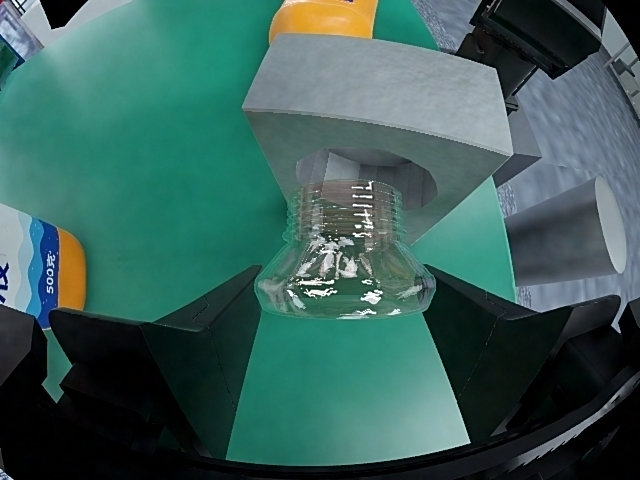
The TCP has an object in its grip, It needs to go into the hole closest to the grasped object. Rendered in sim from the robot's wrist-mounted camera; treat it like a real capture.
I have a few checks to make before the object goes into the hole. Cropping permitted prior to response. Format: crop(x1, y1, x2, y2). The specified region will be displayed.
crop(210, 40, 510, 340)
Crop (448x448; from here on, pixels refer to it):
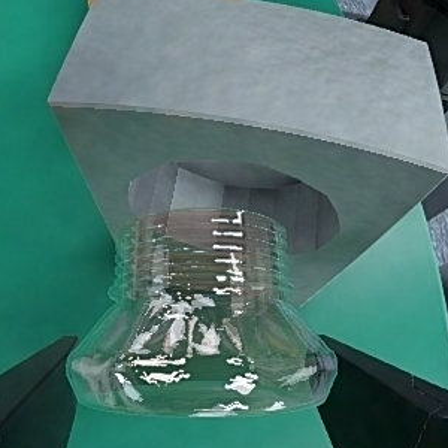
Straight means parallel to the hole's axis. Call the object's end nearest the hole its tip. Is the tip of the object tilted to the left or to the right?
The tip is tilted to the left.
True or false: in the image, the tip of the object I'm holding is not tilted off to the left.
False
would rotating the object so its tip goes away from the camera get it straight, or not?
yes
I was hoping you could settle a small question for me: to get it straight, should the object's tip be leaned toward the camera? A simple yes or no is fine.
No
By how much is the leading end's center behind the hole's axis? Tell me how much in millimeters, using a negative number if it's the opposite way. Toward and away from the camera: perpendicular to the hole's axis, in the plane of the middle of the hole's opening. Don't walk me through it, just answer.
1.2
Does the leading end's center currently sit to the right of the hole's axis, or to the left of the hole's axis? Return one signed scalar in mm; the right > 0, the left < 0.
-7.3
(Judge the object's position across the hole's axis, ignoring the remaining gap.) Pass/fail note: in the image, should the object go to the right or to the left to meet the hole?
To the right
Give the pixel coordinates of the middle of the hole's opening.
(232, 218)
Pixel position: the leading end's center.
(201, 236)
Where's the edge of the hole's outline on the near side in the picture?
(245, 160)
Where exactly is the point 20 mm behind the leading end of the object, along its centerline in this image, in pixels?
(202, 313)
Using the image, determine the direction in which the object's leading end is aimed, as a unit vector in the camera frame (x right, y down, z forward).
[0.00, -0.99, 0.15]
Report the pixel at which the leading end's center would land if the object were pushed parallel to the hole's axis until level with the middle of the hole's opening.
(204, 215)
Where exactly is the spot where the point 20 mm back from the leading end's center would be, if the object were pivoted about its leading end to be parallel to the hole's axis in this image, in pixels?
(187, 310)
